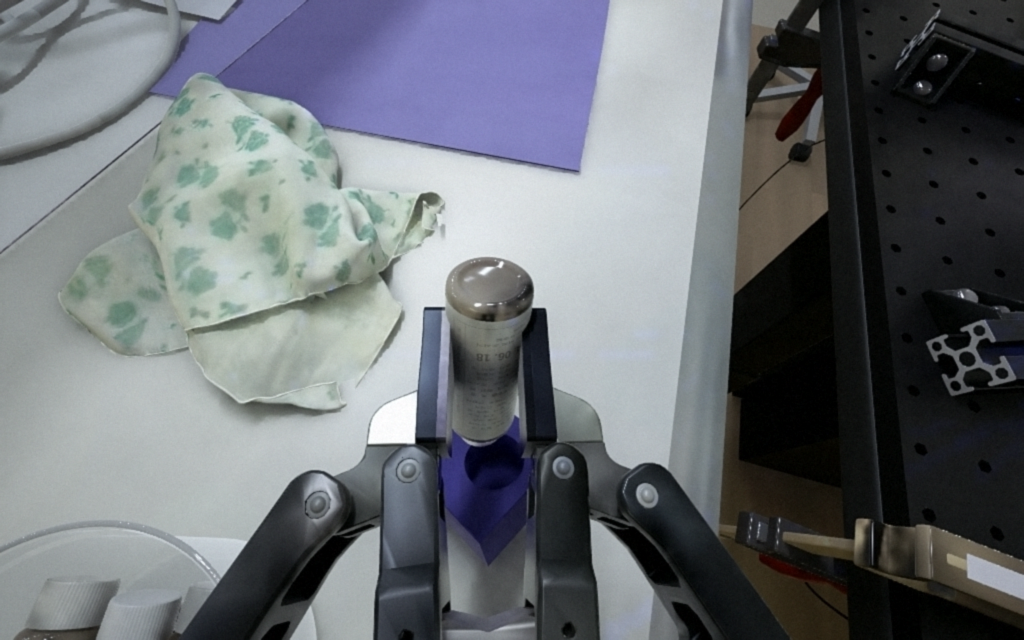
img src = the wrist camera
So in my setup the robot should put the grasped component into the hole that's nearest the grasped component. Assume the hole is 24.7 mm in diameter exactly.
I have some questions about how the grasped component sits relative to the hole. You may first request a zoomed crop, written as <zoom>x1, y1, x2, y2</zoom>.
<zoom>260, 250, 590, 580</zoom>
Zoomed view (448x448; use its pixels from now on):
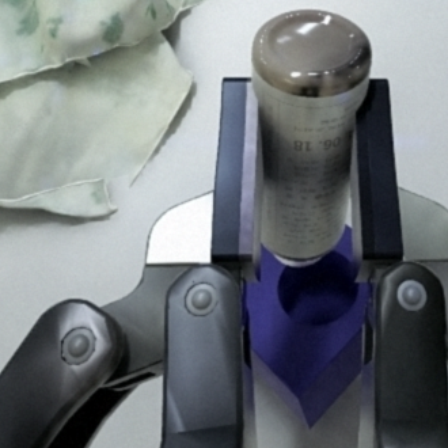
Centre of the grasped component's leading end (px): x=298, y=240
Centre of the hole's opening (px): x=318, y=285
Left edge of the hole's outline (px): x=277, y=296
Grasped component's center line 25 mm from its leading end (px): x=302, y=184
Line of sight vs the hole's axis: 28.9°
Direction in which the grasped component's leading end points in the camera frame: [-0.09, 0.72, 0.69]
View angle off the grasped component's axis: 32.5°
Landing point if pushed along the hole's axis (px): x=309, y=282
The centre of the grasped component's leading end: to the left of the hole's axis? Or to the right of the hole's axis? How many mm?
2.4 mm left
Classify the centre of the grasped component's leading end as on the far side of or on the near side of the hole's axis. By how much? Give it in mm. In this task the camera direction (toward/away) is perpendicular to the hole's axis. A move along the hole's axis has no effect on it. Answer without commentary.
1.7 mm to the far side
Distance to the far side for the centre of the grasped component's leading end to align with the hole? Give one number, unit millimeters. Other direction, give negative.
-1.7
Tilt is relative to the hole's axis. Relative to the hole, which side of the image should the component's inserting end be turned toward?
Right
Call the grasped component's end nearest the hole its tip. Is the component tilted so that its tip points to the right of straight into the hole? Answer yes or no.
no
